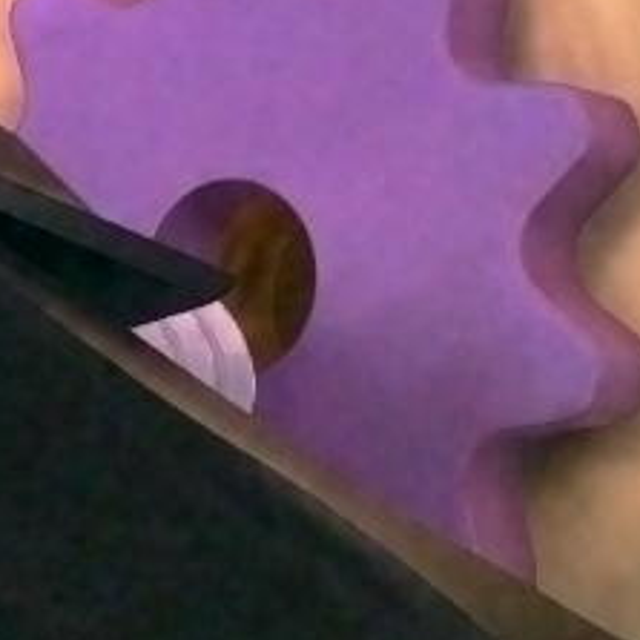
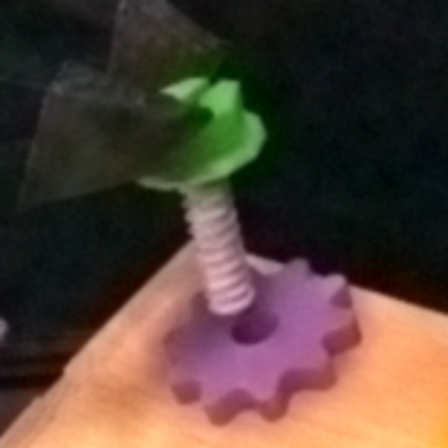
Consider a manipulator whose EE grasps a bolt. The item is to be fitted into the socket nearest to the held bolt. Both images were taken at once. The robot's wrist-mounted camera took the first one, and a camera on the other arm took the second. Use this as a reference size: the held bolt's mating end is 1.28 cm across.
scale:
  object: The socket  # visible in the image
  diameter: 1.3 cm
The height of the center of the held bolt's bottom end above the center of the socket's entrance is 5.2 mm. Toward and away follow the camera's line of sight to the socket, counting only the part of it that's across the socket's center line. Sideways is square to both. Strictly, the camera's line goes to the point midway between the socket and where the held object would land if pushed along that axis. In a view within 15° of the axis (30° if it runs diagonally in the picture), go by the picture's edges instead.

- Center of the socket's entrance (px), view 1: (227, 278)
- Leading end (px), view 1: (200, 375)
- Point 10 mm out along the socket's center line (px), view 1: (145, 270)
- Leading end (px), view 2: (230, 306)
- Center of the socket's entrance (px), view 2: (254, 326)
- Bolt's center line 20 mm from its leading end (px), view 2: (214, 243)
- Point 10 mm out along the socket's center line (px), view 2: (243, 298)
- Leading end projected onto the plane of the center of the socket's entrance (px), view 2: (236, 320)
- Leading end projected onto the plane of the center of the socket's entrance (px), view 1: (241, 377)
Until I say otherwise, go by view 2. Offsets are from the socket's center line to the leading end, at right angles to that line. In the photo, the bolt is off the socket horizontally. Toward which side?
The left side
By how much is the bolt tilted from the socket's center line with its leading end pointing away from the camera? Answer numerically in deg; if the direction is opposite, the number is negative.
-1.4
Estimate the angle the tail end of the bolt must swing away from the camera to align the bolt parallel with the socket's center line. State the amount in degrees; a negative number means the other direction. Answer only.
-1.4
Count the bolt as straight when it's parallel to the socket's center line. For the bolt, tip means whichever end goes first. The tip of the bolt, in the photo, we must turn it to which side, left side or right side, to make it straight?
right
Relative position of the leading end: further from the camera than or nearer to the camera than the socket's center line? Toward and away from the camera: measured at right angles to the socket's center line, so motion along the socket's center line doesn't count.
Further
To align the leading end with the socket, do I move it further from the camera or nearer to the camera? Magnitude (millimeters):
5.5 mm nearer
